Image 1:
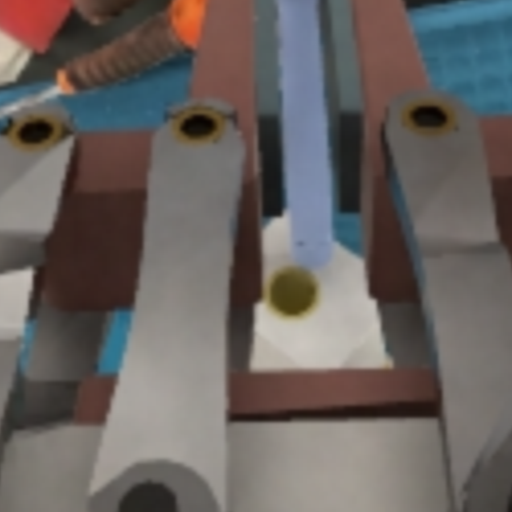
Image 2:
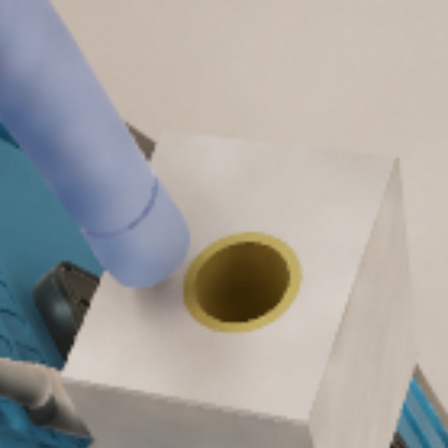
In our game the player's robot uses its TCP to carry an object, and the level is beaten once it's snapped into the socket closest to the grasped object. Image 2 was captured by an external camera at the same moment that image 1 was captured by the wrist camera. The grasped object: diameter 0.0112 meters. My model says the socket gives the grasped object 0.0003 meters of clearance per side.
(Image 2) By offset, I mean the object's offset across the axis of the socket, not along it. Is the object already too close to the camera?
No
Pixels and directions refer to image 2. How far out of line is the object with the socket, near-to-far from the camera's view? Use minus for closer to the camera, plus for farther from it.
+4.9 mm
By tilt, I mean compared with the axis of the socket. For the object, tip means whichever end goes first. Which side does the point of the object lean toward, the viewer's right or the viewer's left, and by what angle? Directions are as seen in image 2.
The viewer's right, 8°
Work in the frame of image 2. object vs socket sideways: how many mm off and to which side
9.0 mm, left
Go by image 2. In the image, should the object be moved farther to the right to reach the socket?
Yes
